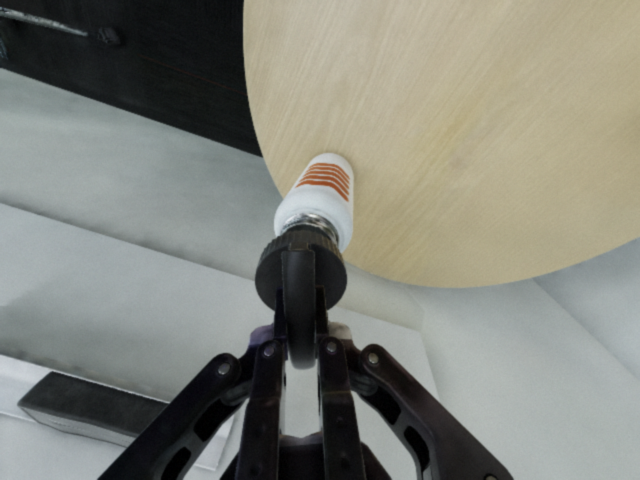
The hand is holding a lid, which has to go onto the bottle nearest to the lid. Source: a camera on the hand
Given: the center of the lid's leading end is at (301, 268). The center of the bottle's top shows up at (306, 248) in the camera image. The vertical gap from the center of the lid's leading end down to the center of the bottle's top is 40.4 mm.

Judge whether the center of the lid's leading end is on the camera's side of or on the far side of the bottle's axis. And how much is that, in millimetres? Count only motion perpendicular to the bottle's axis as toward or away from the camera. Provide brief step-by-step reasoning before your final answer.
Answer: Leading end at (301, 268), bottle at (306, 248)
Gap along the axis ≈ 40.4 mm
Pushed straight on, it lands at (310, 241)
Its miss has a component of 7.8 px towards the camera
Scale that way ≈ 0.82 px/mm
Offset = 7.8 / 0.82 = 9.5 mm
Answer: Camera's side, 9.5 mm
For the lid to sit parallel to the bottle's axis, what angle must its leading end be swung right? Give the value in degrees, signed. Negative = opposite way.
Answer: 9
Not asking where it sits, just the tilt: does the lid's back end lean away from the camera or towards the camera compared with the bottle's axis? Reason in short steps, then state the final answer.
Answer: Leading end at (301, 268)
50 mm back along its center line: (301, 313)
If it were straight, that would be at (285, 320)
The difference has a component of 8.8 px towards the camera
At about 1.0 px/mm, that's 8.8 / 1.0 = 8.8 mm
Its back end leans asin(8.8 / 50) = 10° that way, so its leading end points away from the camera
Answer: Towards
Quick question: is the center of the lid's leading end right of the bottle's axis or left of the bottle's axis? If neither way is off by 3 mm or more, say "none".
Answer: none
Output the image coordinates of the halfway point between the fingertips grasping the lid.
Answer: (301, 295)
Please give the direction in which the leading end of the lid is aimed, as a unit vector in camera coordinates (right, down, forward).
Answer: [-0.07, -0.44, 0.90]
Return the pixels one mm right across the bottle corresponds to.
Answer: 1.0
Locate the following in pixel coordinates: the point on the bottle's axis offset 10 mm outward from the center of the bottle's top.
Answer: (304, 254)
